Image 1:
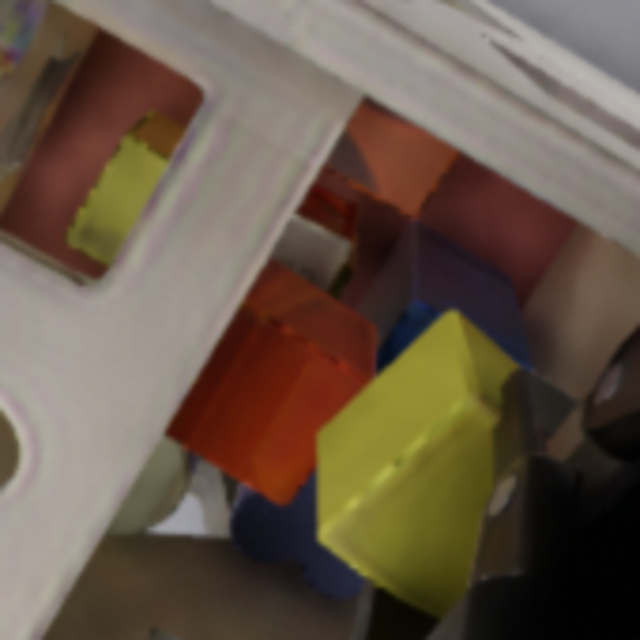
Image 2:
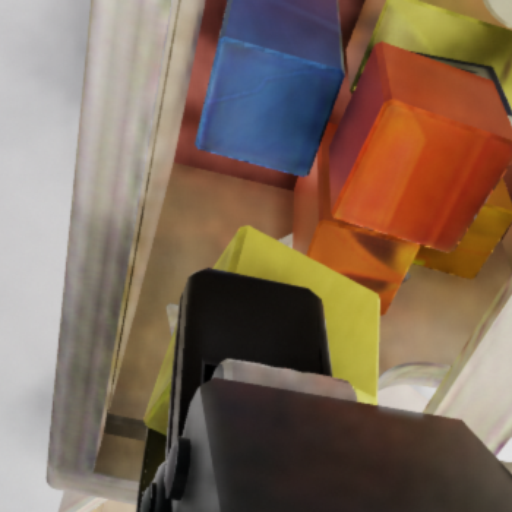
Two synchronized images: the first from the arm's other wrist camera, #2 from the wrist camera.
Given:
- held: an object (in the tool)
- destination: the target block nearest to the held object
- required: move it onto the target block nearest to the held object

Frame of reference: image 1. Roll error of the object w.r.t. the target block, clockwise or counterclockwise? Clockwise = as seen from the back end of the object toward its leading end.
Clockwise

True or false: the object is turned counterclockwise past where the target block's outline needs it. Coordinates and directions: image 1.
False

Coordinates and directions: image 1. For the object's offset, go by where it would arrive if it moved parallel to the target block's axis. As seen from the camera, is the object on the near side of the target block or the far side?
near

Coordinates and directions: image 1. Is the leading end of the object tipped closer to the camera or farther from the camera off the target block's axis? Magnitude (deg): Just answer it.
Closer, 4°

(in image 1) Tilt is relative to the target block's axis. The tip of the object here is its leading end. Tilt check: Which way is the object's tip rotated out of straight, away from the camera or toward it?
The tip is rotated 4° toward the camera.
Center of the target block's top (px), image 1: [437, 395]
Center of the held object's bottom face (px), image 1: [450, 428]
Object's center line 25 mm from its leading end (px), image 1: [469, 519]
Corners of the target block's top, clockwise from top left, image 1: [413, 298], [540, 373], [460, 487], [334, 417]
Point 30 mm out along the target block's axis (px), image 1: [440, 465]
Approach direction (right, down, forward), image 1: [-0.03, -0.28, 0.96]
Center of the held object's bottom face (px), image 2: [275, 309]
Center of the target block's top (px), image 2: [266, 113]
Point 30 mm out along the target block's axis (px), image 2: [260, 183]
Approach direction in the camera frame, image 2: [0.06, -0.66, 0.75]
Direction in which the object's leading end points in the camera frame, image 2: [0.15, -0.62, 0.77]
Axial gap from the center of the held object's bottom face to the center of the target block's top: 49.7 mm
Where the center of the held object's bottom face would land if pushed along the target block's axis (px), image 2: [281, 172]
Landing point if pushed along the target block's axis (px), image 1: [442, 316]

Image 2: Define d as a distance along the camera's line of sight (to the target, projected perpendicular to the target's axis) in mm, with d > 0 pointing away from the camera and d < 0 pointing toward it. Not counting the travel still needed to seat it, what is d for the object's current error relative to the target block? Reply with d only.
16.0

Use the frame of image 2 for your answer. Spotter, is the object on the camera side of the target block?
No

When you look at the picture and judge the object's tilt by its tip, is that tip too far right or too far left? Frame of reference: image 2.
The tip is too far right.

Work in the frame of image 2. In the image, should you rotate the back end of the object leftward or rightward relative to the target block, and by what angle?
Rightward, 5°
